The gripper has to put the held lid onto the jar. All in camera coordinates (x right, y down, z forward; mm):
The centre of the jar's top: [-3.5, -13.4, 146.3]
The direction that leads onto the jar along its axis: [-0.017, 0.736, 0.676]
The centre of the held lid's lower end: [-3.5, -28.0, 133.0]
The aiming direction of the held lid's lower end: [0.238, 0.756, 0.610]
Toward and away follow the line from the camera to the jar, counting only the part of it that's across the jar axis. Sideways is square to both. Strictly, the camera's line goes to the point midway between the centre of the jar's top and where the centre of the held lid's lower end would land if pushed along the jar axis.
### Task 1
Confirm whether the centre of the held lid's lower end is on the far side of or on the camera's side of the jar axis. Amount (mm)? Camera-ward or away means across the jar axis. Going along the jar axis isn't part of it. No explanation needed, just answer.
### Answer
0.0 mm
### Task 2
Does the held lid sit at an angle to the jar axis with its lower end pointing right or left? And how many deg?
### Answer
Right, 15°
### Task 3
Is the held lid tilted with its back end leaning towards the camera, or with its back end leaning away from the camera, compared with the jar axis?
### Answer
Away
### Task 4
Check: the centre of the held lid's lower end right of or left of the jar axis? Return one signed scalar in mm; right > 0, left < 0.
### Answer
-0.4
